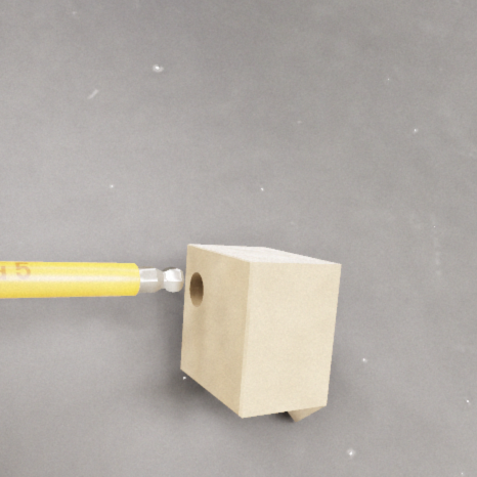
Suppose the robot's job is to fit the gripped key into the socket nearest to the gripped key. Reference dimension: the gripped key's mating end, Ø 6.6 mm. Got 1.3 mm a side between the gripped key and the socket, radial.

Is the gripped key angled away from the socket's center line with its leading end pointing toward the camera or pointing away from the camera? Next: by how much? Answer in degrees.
away, 1°
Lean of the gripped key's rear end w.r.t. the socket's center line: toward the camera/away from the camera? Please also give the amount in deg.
toward, 1°
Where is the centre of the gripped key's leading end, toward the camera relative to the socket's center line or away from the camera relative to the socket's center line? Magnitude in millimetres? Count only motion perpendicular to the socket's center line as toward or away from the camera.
toward, 4.0 mm
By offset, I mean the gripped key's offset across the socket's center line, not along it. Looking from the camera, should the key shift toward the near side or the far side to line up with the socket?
Far side
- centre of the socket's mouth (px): [196, 289]
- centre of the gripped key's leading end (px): [180, 279]
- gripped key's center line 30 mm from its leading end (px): [51, 279]
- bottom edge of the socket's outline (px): [196, 307]
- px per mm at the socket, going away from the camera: 1.5
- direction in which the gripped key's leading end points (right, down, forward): [0.83, -0.03, 0.56]
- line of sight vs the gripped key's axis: 68°
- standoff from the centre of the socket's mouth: 5.8 mm
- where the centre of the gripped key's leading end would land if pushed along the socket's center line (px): [202, 279]
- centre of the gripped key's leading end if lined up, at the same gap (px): [175, 289]
